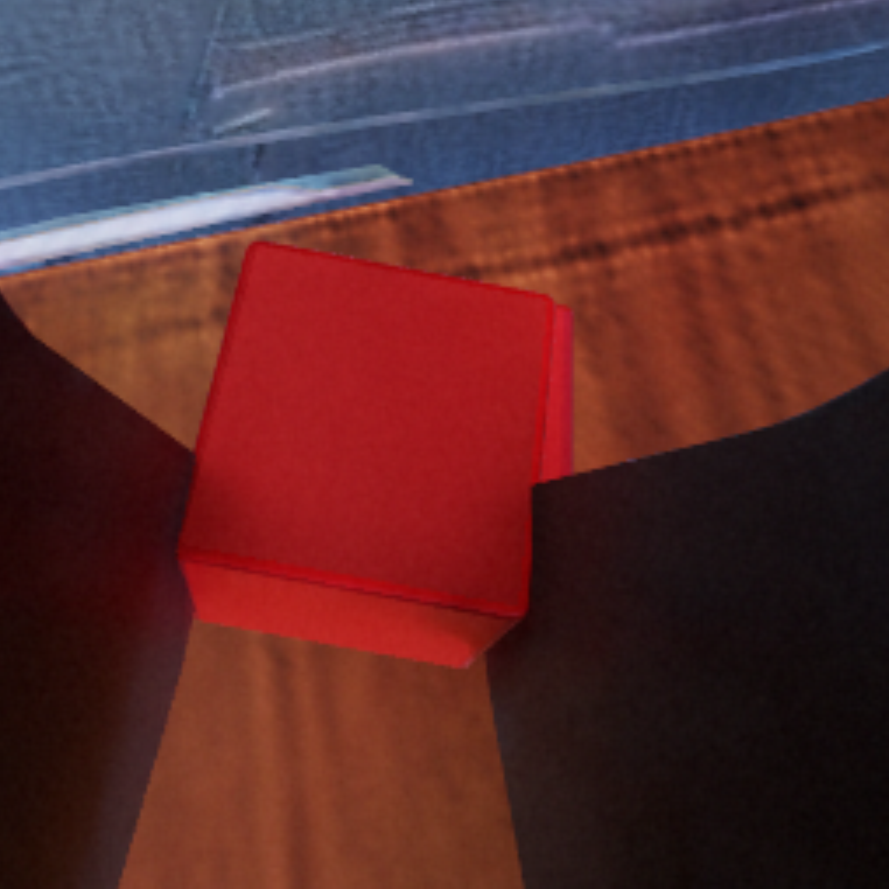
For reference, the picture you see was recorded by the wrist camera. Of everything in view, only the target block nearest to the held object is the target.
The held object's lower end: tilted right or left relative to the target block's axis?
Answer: Left

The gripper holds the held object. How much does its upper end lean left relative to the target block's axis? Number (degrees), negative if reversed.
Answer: -9

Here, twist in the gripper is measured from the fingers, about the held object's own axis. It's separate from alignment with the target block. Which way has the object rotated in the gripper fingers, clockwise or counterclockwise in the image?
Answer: Clockwise

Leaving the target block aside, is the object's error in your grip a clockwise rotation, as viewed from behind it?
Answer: Yes

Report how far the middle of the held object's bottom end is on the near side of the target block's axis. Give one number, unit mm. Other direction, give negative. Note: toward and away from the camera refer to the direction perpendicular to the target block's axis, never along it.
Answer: 16

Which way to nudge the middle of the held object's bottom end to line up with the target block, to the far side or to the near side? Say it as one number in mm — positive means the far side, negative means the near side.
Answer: 16

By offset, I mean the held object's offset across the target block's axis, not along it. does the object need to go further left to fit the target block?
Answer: no

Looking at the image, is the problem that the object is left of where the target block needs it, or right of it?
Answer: It's left of it.

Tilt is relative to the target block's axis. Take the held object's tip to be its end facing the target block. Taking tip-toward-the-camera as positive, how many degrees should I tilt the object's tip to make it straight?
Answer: 5 degrees

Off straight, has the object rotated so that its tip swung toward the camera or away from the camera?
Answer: Away from the camera

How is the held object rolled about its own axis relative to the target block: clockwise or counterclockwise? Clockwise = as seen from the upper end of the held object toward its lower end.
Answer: Clockwise

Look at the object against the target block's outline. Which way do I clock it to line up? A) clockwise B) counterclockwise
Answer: B

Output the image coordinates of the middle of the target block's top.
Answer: (458, 398)

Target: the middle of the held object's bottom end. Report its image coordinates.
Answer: (354, 503)

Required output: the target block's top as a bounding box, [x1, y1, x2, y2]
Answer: [332, 292, 574, 519]

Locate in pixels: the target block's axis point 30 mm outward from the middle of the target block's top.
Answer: (453, 283)

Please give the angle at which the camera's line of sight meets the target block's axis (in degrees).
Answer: 24 degrees

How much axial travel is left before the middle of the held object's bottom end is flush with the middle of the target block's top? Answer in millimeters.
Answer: 14 mm

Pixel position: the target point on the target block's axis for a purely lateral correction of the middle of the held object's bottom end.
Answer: (456, 349)

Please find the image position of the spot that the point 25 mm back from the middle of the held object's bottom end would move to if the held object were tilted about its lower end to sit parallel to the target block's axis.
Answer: (326, 413)

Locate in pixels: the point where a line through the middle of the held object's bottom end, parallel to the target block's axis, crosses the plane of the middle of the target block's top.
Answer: (365, 541)
